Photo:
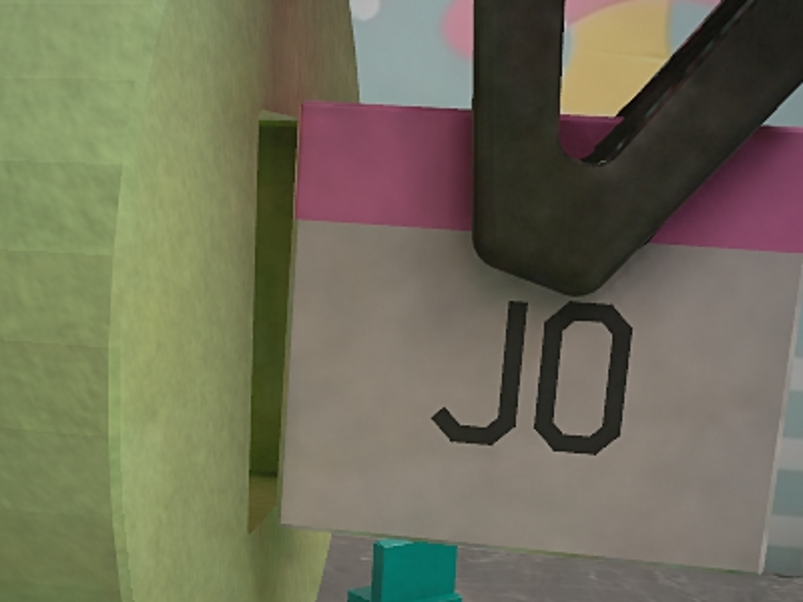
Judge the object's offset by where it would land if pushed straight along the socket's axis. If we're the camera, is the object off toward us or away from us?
toward us
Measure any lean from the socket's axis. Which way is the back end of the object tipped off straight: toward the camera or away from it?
The back end is tipped away from the camera.
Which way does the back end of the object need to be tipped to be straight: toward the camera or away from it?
The back end needs to be tipped toward the camera.
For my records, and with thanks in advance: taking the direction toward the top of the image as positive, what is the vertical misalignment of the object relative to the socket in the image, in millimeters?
+1.2 mm
